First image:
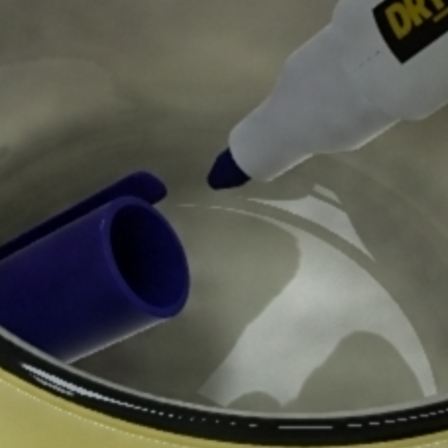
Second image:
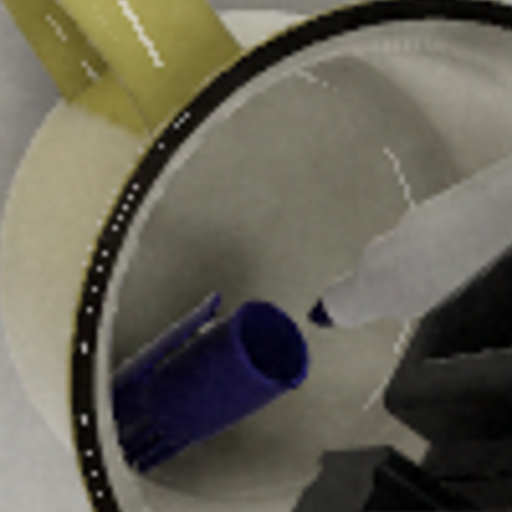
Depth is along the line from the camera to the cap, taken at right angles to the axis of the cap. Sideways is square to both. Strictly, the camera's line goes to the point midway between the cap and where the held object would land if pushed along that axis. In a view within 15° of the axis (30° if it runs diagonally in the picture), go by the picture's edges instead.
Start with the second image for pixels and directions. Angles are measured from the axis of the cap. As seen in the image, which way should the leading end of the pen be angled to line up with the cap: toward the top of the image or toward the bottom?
bottom

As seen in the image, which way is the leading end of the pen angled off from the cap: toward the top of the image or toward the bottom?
top

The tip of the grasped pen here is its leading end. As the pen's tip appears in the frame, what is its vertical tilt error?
Tip tilted up

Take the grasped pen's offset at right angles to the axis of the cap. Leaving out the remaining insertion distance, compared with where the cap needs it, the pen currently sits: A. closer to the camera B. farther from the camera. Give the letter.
A

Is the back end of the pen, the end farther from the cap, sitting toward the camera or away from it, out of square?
Toward the camera
